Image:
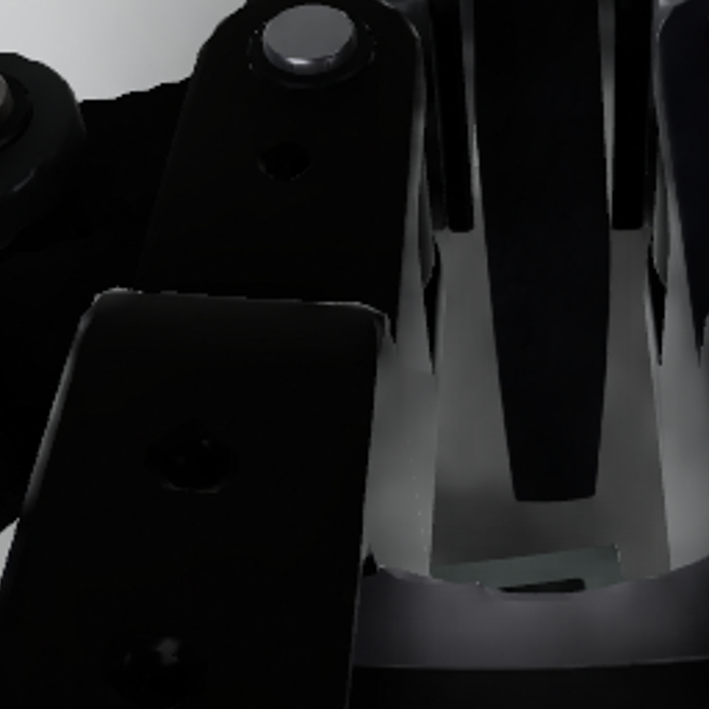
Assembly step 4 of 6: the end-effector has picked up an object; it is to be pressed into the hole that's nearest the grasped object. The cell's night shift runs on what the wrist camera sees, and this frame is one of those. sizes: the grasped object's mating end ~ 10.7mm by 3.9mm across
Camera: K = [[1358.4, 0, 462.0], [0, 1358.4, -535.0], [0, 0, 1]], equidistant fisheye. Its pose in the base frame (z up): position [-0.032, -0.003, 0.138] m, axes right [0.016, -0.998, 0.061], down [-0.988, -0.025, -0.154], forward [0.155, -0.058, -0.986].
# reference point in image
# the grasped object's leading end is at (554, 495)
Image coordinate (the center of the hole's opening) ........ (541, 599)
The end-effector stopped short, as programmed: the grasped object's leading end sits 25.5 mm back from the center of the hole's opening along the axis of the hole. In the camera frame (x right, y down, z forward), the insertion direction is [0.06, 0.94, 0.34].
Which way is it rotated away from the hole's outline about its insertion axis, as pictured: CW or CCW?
CW
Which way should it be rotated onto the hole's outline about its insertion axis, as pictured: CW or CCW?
CCW
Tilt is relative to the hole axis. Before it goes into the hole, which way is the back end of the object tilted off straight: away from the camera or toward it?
The back end is tilted 9.3° away from the camera.
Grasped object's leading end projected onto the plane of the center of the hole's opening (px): (556, 573)
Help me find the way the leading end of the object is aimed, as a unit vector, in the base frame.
[-0.94, -0.08, -0.33]
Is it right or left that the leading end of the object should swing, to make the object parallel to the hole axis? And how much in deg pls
Right, 0.4°
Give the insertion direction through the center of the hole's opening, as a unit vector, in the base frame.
[-0.87, -0.10, -0.48]
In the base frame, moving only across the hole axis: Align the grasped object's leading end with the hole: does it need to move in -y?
No
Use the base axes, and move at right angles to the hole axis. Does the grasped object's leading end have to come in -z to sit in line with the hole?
No
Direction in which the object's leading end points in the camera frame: [0.05, 0.98, 0.18]
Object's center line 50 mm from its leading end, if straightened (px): (547, 269)
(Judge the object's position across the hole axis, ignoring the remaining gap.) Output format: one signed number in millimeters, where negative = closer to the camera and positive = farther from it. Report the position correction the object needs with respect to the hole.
-4
